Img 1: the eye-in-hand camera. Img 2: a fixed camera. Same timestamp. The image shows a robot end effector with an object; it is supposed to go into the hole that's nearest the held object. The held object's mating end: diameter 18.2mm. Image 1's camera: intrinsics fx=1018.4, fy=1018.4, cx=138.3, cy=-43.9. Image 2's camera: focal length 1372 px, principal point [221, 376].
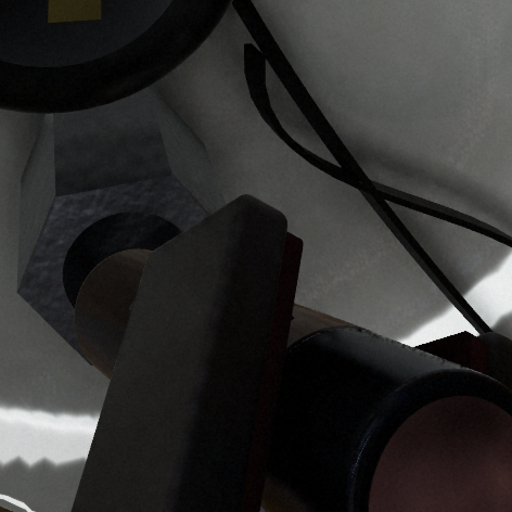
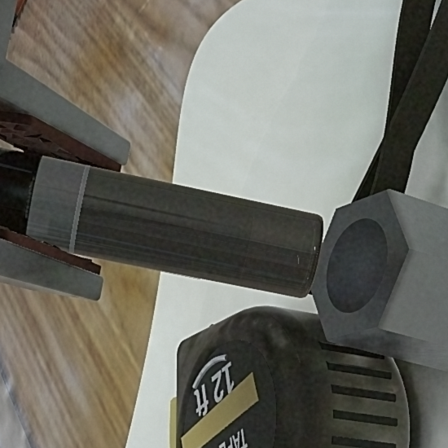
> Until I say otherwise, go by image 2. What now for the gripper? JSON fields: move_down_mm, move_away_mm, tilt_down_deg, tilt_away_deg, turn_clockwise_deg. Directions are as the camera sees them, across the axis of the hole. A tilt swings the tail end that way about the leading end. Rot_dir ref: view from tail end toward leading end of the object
{"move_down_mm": -0.8, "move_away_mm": 0.1, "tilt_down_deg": -5, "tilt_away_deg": -26, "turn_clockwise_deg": 0}
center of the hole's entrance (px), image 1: [130, 272]
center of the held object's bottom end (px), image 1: [132, 312]
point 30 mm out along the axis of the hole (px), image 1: [150, 404]
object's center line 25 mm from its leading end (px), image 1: [196, 349]
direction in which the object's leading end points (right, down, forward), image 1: [-0.32, 0.14, 0.94]
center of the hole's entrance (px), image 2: [356, 265]
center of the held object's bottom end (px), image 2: [314, 257]
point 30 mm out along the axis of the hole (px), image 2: [241, 232]
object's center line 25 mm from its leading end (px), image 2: [199, 233]
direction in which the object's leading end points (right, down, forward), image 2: [0.98, 0.19, 0.08]
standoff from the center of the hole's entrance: 11.0 mm
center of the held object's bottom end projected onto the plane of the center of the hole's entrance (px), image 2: [355, 269]
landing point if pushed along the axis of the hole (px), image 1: [126, 270]
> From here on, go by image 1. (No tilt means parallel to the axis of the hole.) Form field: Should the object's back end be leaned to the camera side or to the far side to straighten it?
The back end should be leaned 21° to the far side.
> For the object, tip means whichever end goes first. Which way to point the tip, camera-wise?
Toward the camera.
